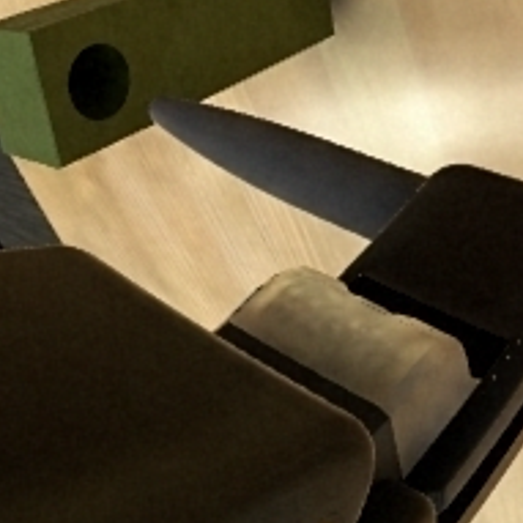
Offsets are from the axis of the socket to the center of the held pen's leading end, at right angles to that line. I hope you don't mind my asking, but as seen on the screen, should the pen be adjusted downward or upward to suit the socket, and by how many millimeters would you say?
Upward, 3 mm

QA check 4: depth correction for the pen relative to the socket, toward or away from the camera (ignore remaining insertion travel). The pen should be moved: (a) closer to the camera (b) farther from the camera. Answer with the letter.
a

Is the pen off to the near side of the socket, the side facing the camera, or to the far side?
far

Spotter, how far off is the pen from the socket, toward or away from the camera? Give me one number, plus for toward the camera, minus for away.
-2 mm

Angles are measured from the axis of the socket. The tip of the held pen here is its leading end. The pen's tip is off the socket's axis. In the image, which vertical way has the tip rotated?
Up
